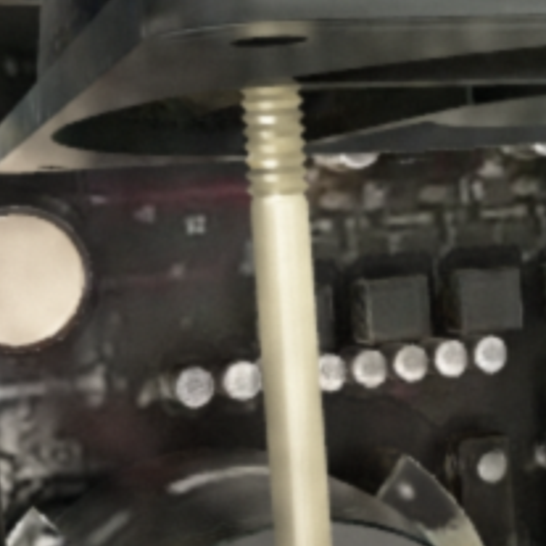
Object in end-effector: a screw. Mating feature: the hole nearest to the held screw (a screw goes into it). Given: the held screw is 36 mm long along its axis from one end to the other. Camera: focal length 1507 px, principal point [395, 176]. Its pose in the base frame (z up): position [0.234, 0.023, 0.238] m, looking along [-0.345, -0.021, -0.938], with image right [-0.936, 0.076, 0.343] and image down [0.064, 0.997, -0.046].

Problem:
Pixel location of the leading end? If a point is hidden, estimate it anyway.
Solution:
[270, 78]
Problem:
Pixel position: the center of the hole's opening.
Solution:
[268, 40]
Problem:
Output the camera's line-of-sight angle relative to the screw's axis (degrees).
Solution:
88°
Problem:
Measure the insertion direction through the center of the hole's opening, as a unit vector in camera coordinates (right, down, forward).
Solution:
[-0.08, -1.00, 0.02]
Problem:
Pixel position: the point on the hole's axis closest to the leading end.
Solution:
[270, 75]
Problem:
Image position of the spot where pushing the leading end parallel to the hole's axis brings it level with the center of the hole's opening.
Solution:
[267, 44]
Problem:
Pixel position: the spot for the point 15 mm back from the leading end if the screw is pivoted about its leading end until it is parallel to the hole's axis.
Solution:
[289, 347]
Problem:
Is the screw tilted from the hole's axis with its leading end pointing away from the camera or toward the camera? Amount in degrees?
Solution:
Toward, 3°
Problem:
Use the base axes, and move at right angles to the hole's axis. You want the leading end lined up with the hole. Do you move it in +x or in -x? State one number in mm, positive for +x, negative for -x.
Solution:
+0.4
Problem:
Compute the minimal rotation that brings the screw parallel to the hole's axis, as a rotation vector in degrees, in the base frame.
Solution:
[3, 0, -1]
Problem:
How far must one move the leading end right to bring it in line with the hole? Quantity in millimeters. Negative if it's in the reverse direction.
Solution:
+0.1
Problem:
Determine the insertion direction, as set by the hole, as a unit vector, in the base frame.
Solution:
[0.00, -1.00, 0.00]
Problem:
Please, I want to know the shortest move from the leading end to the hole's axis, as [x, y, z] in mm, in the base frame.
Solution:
[0.4, 0.0, 1.7]
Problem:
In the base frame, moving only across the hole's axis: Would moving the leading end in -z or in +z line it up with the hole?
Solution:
+z
